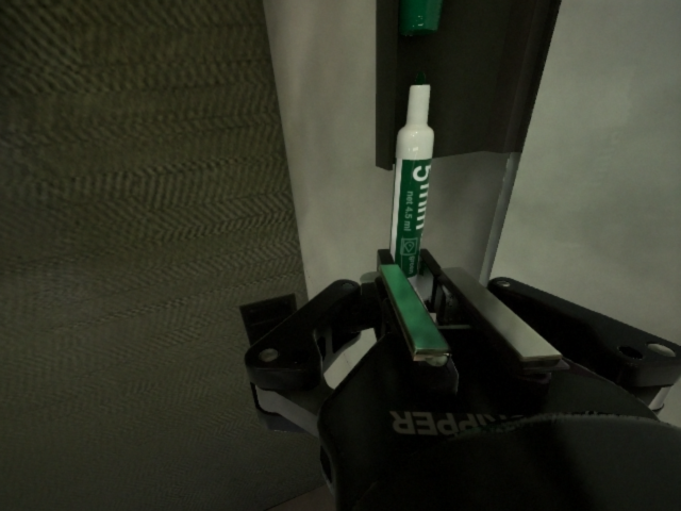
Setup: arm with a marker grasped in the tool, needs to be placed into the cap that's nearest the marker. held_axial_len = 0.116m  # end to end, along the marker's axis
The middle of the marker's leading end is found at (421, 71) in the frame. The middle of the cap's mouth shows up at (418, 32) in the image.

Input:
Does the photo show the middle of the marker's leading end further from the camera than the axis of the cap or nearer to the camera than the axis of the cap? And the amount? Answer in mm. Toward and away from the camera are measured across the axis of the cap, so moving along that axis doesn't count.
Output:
Hard to tell from this view: somewhere between 9.0 mm nearer and 2.0 mm further. A closer look or another angle would help.
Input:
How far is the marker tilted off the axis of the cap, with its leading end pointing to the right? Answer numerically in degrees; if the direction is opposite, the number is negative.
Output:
-1
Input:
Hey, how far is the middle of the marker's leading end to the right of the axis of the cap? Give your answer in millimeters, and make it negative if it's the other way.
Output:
2.9
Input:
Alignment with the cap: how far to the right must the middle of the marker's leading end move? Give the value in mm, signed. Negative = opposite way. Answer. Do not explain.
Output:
-2.9
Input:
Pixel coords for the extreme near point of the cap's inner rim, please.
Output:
(418, 29)
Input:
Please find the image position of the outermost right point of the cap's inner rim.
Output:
(435, 31)
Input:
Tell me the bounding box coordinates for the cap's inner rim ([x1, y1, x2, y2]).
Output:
[401, 29, 435, 35]
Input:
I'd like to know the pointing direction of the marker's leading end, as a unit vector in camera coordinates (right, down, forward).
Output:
[-0.03, -0.88, -0.48]
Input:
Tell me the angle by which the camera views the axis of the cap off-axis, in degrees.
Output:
82
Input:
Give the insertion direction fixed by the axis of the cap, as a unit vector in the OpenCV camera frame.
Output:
[-0.02, -0.86, -0.51]
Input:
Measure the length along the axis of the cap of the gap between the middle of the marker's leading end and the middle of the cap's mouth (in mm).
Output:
13.9
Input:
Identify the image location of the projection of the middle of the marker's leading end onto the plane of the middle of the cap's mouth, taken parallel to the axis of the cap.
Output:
(425, 30)
